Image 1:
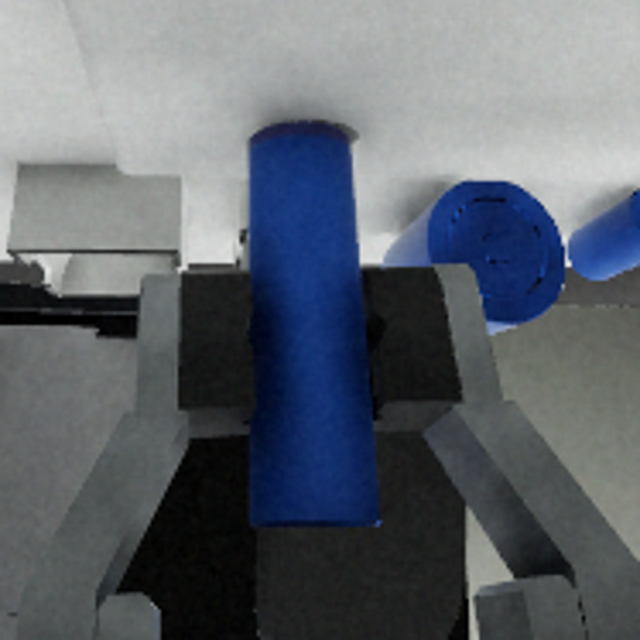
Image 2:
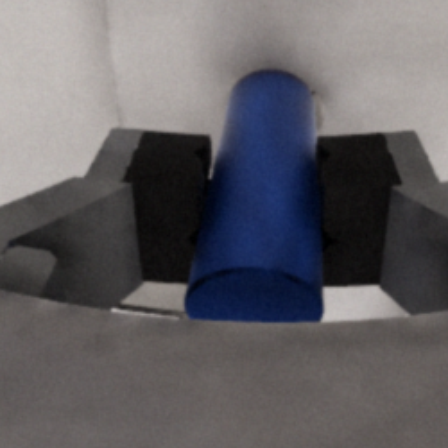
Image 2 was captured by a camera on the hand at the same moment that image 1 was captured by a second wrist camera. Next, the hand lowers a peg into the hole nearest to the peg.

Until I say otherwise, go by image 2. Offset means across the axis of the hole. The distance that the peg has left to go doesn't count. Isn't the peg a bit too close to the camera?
Yes
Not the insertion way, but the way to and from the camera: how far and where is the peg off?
3.4 mm too close to the camera
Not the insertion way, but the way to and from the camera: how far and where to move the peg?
3.4 mm farther from the camera
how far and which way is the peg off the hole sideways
1.7 mm left
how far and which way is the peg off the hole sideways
1.7 mm left
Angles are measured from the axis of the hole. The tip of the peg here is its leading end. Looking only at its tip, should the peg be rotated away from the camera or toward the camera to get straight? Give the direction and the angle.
Toward the camera, 5°
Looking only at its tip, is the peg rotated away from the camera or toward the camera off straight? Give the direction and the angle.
Away from the camera, 5°
